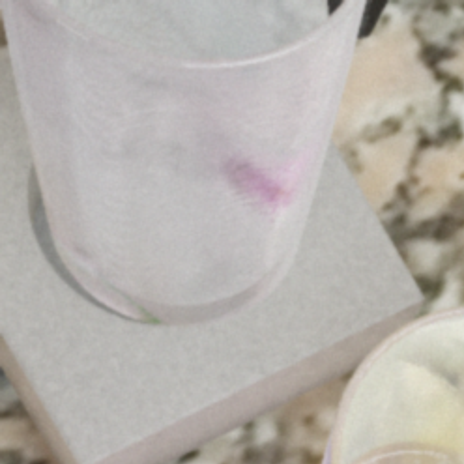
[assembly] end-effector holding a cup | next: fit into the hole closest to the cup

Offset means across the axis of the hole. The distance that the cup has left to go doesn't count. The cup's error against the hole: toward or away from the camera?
Toward
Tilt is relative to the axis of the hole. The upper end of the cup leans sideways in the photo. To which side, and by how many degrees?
Left, 2°
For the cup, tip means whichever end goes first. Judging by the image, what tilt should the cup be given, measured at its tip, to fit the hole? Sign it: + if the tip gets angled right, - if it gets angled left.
-2°
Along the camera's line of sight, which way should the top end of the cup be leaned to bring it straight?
Toward the camera
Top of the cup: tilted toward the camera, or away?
Away
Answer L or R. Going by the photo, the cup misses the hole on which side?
R
